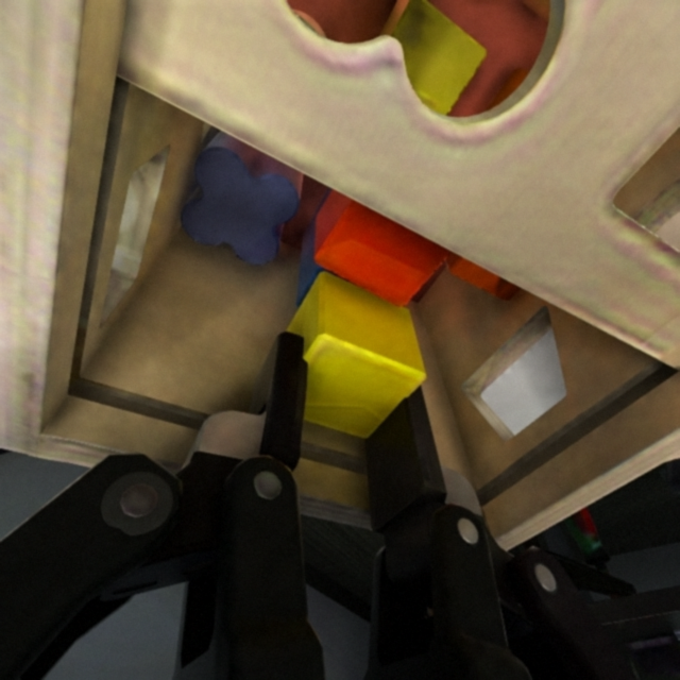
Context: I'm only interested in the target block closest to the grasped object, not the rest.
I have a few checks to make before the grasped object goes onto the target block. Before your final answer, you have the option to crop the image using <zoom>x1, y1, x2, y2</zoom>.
<zoom>180, 190, 450, 460</zoom>
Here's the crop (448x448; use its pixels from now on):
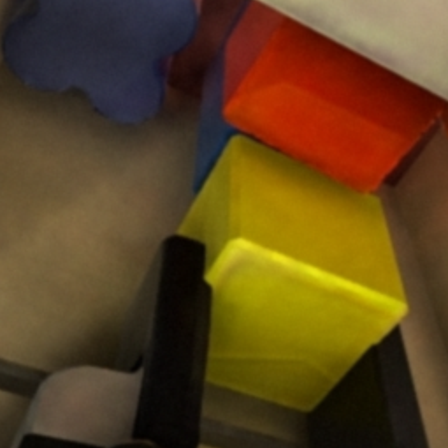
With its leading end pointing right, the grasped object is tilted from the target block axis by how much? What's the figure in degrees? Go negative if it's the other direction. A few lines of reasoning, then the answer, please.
Leading end at (271, 225)
20 mm back along its center line: (274, 303)
If it were straight, that would be at (275, 300)
The difference has a component of 1.1 px left
At about 6.15 px/mm, that's 1.1 / 6.15 = 0.2 mm
Its back end leans asin(0.2 / 20) = 1° that way, so its leading end points right
So: 1
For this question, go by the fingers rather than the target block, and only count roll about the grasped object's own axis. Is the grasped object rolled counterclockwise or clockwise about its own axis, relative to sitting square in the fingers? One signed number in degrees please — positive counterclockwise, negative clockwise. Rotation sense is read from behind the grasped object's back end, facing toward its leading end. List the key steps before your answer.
Across its leading end, its midline runs from (196, 194) to (339, 253)
Square in the fingers, that would run from (196, 194) to (340, 252)
So it's rolled about 0°
So: 0
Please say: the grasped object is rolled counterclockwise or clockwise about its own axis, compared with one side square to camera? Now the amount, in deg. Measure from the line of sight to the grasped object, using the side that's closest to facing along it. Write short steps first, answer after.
Across its leading end, its midline runs from (196, 194) to (339, 253)
Square to the camera, that would run from (189, 228) to (352, 221)
So it's rolled about 31° clockwise
So: 31° clockwise
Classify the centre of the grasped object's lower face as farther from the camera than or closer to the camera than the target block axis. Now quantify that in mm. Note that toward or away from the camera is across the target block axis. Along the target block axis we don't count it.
2.4 mm closer
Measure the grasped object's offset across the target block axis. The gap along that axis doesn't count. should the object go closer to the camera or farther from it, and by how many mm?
farther from the camera, 2.4 mm
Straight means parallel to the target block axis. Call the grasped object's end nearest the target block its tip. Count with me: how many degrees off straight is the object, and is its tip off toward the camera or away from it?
2 degrees, toward the camera.
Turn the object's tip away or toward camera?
away
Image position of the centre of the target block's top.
(282, 171)
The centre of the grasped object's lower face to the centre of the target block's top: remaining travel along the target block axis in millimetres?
21.4 mm
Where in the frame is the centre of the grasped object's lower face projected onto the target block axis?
(287, 234)
